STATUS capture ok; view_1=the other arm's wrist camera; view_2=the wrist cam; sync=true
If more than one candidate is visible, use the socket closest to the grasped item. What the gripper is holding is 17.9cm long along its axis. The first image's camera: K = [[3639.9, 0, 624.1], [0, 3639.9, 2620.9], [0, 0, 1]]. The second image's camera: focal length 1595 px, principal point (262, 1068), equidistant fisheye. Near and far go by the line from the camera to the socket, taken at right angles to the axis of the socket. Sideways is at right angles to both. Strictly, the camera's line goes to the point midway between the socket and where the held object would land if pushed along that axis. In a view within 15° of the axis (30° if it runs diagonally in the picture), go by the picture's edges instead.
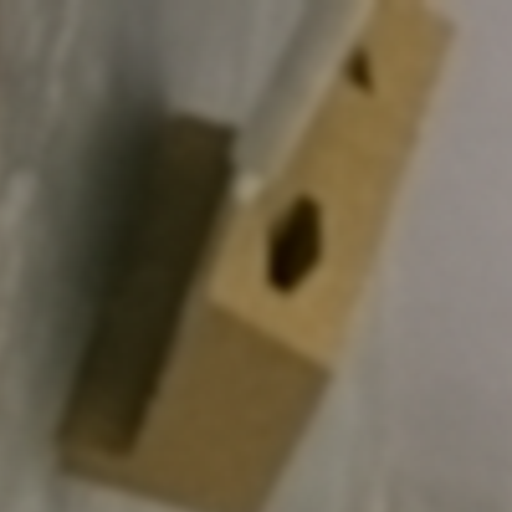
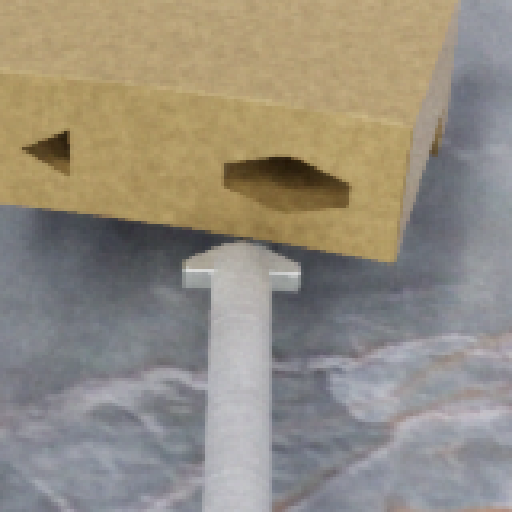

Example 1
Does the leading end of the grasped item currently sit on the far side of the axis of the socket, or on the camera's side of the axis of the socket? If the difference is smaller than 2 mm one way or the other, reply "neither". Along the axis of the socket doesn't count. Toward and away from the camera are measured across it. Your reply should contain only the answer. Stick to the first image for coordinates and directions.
far side

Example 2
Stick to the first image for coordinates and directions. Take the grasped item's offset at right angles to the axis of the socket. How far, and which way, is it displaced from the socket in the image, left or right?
10 mm left

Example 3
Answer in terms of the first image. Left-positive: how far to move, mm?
-10 mm

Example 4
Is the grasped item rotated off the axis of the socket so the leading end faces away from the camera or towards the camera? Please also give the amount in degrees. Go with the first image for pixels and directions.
away, 13°

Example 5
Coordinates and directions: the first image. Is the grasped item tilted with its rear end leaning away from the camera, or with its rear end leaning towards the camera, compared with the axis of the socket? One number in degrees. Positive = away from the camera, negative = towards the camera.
-13
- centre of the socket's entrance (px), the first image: (294, 243)
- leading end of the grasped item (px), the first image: (250, 169)
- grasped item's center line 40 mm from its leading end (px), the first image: (318, 41)
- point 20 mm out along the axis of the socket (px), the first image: (336, 155)
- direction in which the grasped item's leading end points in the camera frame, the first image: [-0.32, -0.20, 0.93]
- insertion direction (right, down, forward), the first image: [-0.38, 0.01, 0.93]
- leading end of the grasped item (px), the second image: (241, 251)
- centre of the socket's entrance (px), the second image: (285, 184)
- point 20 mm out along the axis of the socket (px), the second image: (247, 275)
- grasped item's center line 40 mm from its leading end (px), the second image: (237, 461)
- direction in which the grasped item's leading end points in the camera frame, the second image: [0.00, -0.90, 0.44]
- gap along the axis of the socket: 0.003 m
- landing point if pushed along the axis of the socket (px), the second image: (247, 238)
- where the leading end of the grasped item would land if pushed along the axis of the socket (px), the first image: (244, 182)

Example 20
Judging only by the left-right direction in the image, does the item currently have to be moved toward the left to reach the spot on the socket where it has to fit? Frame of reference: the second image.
No

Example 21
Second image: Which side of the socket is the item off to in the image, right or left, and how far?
Left, 2 mm

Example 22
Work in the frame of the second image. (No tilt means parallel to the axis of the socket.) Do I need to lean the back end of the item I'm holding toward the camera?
No.

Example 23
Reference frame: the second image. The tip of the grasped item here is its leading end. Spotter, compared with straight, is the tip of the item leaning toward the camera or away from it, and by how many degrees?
Away from the camera, 4°
